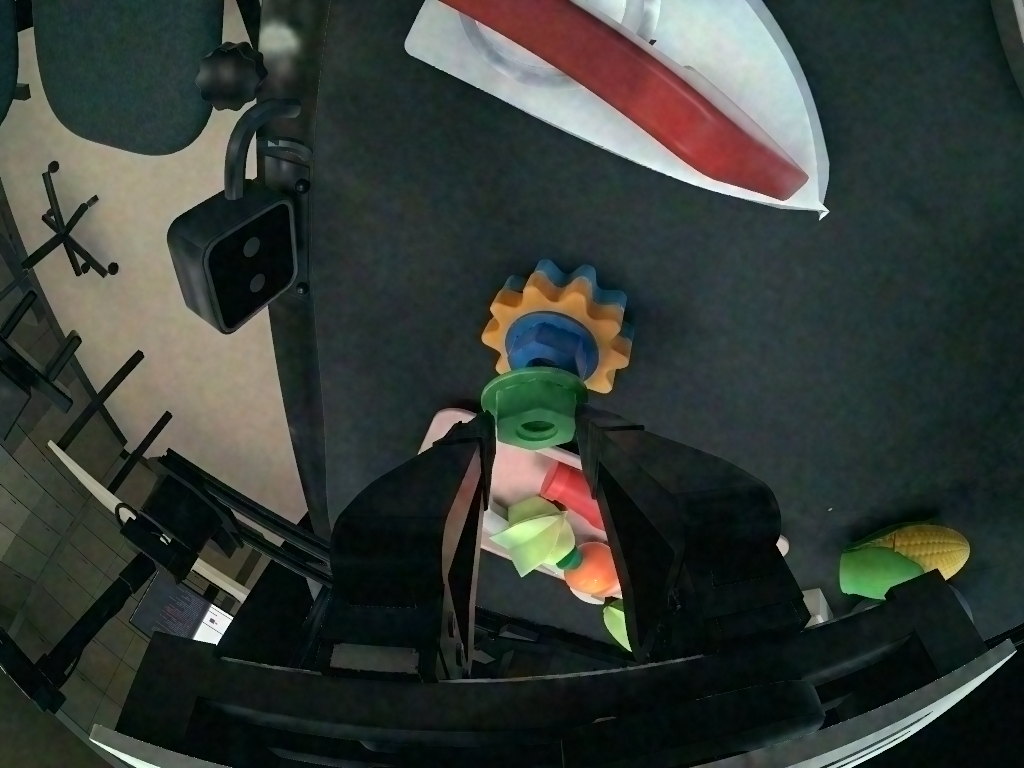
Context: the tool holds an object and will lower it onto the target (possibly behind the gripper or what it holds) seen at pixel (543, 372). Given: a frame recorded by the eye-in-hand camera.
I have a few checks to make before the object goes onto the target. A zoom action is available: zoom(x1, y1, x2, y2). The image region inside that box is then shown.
zoom(470, 320, 640, 490)
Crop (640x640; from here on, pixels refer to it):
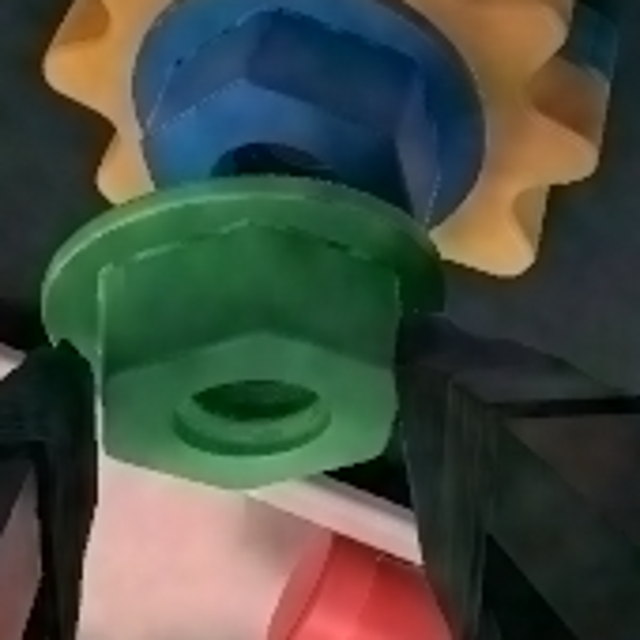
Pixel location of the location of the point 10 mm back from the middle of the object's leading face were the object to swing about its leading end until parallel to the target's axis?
[212, 378]
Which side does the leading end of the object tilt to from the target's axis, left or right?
left
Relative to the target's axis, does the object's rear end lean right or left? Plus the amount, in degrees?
right, 20°
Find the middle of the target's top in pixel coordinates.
[278, 198]
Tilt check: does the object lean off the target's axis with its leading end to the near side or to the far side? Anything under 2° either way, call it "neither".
near side
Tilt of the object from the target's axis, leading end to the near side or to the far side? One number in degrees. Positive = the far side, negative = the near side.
-6
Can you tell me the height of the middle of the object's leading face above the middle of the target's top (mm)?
12.1 mm
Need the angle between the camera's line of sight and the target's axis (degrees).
46°
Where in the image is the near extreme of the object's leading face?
[295, 172]
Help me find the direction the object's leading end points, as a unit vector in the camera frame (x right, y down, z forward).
[-0.02, -0.82, 0.56]
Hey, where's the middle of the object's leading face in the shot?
[244, 291]
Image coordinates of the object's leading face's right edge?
[436, 304]
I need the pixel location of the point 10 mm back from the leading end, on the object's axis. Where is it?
[250, 394]
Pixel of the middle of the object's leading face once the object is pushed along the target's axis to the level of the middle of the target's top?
[278, 195]
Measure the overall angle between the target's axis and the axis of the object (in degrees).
21°
